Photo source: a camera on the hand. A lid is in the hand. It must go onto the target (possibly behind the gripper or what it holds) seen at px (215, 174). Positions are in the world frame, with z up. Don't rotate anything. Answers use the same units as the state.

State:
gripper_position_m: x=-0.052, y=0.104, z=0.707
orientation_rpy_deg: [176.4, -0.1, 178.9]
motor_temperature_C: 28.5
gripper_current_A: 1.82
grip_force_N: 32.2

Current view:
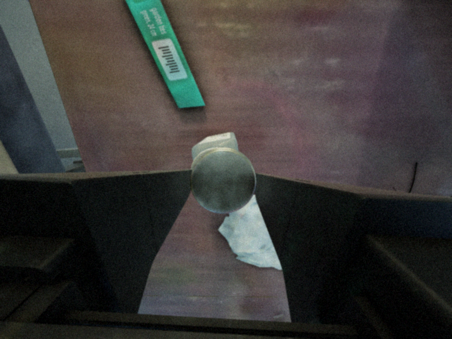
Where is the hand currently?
x=-0.052, y=0.104, z=0.707

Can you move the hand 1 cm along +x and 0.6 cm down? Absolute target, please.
x=-0.042, y=0.104, z=0.701
